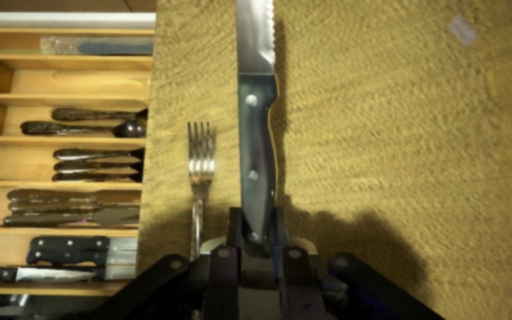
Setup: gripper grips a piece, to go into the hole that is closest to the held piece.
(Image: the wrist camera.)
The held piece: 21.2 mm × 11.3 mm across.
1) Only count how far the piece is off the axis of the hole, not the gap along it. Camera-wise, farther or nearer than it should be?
Farther

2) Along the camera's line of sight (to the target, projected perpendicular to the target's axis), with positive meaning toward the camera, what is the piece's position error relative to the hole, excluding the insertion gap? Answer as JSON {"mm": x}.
{"mm": -6.8}

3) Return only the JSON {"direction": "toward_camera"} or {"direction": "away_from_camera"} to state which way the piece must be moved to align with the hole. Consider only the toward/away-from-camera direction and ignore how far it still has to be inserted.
{"direction": "toward_camera"}

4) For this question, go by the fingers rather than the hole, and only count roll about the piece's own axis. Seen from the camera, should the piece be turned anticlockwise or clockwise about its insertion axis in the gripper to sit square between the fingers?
Anticlockwise
